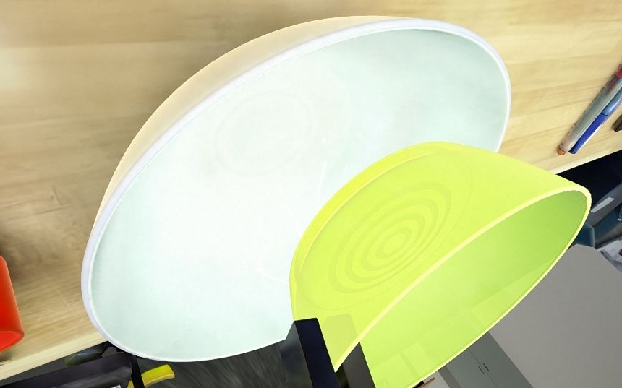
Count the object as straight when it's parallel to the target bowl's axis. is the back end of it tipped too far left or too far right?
right
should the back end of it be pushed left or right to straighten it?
left
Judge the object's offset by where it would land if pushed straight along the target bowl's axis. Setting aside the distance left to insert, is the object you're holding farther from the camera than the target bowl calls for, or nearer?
Farther
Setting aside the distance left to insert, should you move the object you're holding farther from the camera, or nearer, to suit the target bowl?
Nearer
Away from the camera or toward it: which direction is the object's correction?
Toward the camera.
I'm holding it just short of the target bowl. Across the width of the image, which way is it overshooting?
To the right.
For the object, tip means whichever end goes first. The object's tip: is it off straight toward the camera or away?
Away, by 5°.
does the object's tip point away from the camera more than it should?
yes
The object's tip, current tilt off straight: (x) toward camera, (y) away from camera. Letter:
y
